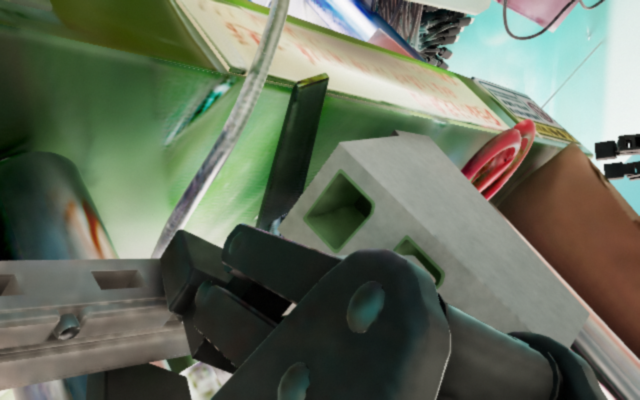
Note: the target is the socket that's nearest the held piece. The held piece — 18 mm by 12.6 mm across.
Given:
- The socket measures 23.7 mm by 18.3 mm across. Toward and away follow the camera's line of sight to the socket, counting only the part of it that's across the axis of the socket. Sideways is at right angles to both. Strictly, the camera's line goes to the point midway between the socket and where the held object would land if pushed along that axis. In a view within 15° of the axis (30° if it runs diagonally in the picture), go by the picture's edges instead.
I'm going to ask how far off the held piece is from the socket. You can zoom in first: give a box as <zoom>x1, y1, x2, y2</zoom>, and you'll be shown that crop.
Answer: <zoom>320, 190, 500, 370</zoom>
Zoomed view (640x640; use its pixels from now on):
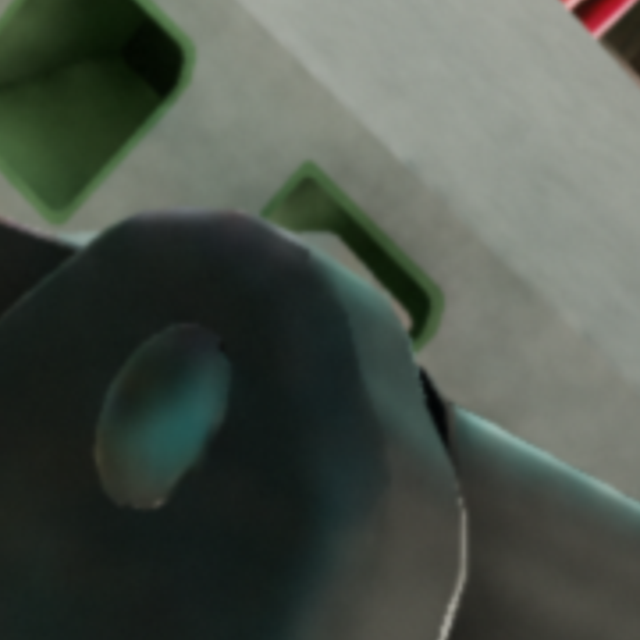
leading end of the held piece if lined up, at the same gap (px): [263, 344]
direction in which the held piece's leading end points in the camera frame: [0.56, 0.06, 0.83]

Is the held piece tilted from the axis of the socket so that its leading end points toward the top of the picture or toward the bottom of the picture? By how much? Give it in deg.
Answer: down, 10.6 degrees
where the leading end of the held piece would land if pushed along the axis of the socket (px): [351, 319]
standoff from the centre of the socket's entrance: 8.6 mm
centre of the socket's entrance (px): [300, 322]

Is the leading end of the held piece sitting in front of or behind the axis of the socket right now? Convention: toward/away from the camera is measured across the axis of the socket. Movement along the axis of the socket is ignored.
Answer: in front

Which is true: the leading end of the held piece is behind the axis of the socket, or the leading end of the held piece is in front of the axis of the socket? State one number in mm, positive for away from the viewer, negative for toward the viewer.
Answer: -4.9
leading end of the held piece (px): [315, 341]
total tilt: 11.3 degrees
